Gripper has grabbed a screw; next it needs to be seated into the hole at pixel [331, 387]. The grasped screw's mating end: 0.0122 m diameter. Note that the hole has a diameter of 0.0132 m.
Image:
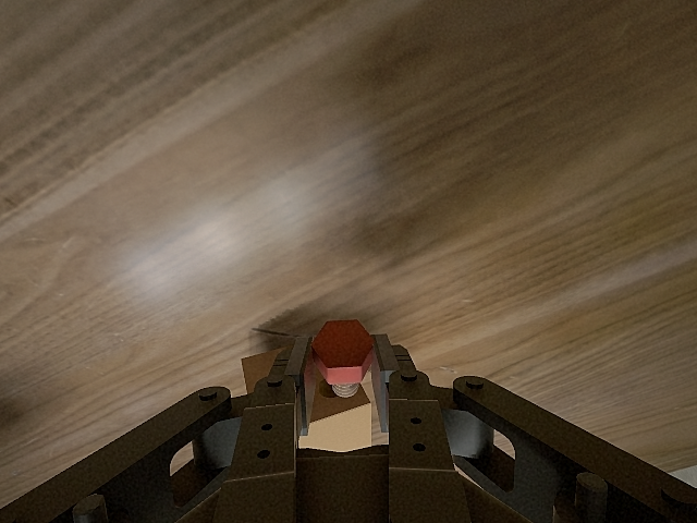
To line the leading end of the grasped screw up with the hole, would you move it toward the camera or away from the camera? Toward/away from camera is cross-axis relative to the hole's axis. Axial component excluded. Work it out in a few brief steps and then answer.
Leading end at (345, 385), hole at (331, 387)
Gap along the axis ≈ 12.9 mm
Pushed straight in, it lands at (346, 404)
Its miss has a component of 18.8 px toward the camera
Scale that way ≈ 1.66 px/mm
Offset = 18.8 / 1.66 = 11.3 mm
Final answer: away
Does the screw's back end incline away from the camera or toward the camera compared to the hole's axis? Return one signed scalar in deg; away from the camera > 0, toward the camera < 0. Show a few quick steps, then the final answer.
If it were straight, the screw would be seen about 42° from end-on
It's seen about 28° from end-on
Its back end leans 42 - 28 = 14° toward the camera, so its leading end points away from the camera
Final answer: -14
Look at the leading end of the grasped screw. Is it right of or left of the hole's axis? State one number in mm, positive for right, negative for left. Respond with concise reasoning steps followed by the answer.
Leading end at (345, 385), hole at (331, 387)
Gap along the axis ≈ 12.9 mm
Pushed straight in, it lands at (346, 404)
Its miss has a component of 14.3 px right
Scale that way ≈ 2.07 px/mm
Offset = 14.3 / 2.07 = 6.9 mm
Final answer: +6.9
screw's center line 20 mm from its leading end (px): (344, 361)
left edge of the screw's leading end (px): (332, 386)
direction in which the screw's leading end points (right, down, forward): [0.03, 0.72, 0.69]
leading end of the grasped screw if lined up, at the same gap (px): (329, 368)
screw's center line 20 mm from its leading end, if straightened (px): (344, 351)
